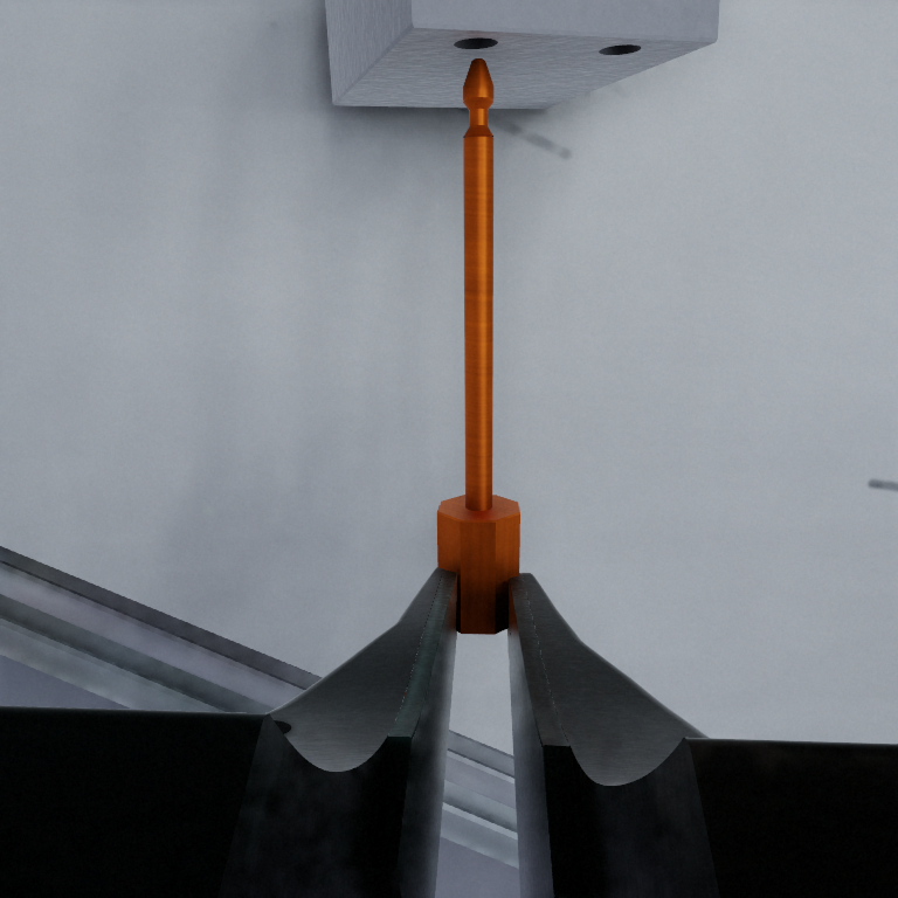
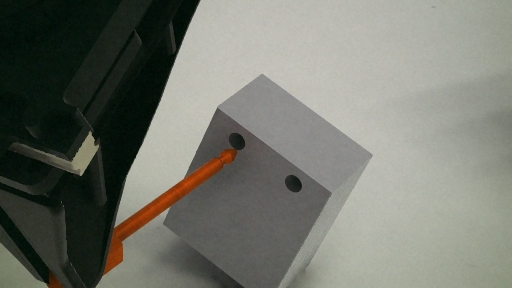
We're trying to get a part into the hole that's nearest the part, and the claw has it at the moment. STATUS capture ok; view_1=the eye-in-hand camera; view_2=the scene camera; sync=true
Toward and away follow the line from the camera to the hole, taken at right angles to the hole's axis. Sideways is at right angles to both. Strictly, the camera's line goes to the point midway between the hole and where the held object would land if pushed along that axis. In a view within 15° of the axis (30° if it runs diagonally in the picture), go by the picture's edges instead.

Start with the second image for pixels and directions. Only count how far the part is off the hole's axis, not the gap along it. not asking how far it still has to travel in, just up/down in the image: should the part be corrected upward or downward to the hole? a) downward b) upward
b

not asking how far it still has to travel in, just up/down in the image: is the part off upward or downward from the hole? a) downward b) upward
a

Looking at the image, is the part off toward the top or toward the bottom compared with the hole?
It's off toward the bottom of the image.

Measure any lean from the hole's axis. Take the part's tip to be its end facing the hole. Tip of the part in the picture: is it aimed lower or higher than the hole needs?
lower

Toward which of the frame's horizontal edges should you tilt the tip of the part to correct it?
Toward the top edge

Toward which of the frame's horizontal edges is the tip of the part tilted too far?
Toward the bottom edge

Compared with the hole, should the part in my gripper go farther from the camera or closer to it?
It should go closer to the camera.

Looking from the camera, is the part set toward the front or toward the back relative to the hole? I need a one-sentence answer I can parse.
It is set toward the back.

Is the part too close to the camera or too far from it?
Too far
